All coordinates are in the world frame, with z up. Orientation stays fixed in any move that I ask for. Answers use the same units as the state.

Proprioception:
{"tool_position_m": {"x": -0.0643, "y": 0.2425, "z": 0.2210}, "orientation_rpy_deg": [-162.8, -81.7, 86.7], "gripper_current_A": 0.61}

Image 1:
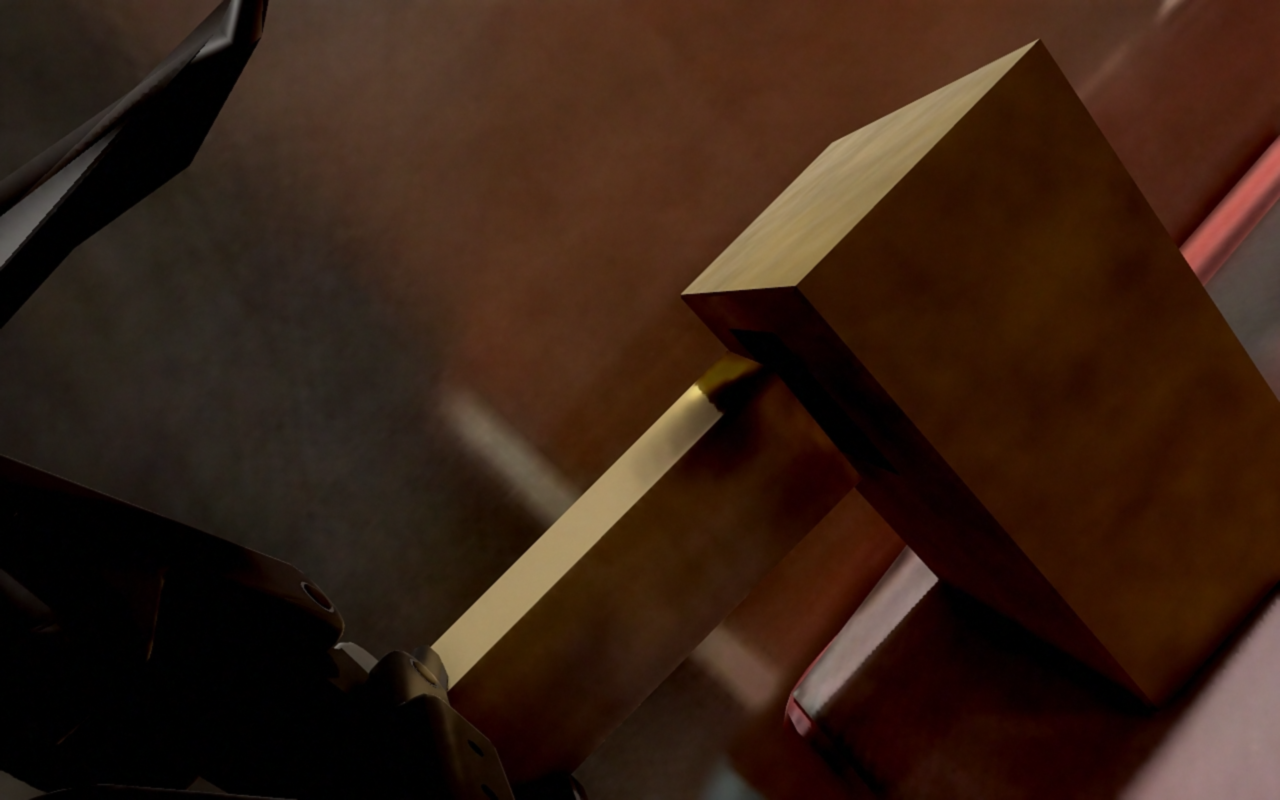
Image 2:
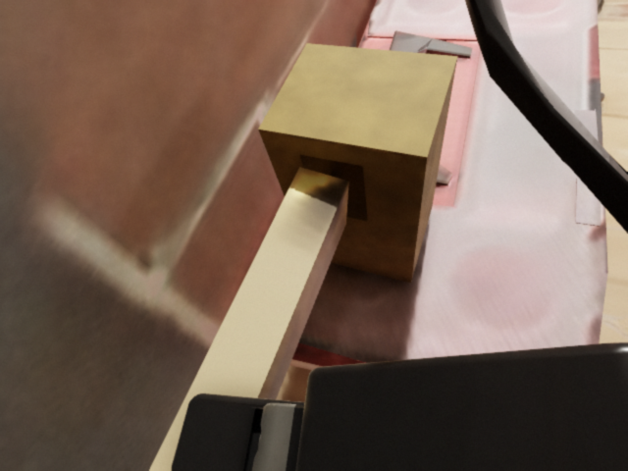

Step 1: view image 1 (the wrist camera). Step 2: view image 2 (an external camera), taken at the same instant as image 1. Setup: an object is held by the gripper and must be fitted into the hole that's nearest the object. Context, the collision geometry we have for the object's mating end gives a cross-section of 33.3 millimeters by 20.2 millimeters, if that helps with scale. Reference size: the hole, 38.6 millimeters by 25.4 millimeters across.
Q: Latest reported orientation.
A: [-162.8, -81.7, 86.7]

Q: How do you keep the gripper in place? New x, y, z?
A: {"x": -0.0643, "y": 0.2425, "z": 0.2210}
